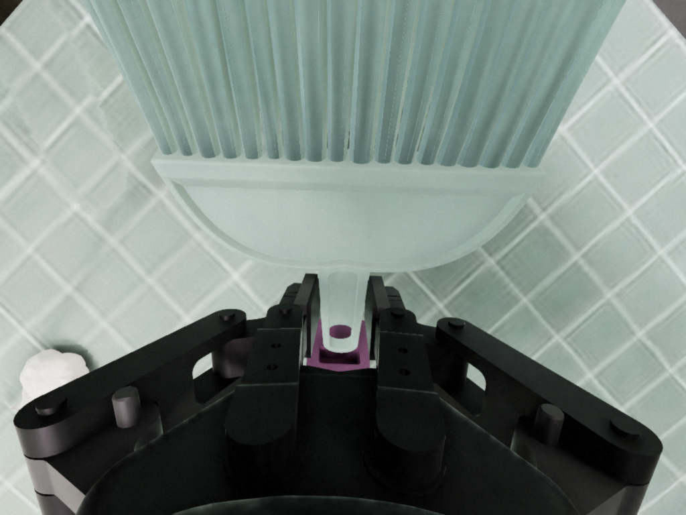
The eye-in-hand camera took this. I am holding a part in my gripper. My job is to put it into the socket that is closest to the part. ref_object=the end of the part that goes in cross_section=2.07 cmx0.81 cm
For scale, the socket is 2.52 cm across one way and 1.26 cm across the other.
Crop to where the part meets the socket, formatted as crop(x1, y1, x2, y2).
crop(260, 230, 400, 370)
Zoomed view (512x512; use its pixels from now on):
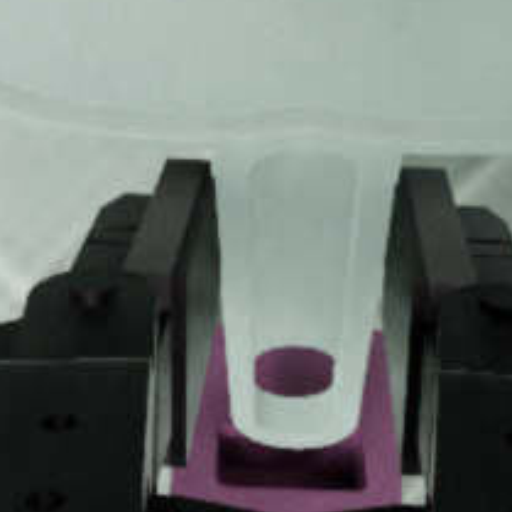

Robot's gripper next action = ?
Swing the part's back end 12 degrees further from the camera, pivoting on its leading end. Move the part 4 mm nearer to the camera. Then slide it straight in.
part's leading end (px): (291, 428)
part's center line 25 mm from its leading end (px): (295, 354)
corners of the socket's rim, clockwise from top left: (218, 423), (364, 428), (366, 491), (213, 485)
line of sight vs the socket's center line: 37 degrees
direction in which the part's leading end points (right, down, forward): [-0.03, 0.65, 0.76]
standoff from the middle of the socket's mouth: 2 mm
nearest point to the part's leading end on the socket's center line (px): (291, 447)
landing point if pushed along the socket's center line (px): (290, 437)
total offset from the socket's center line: 4 mm
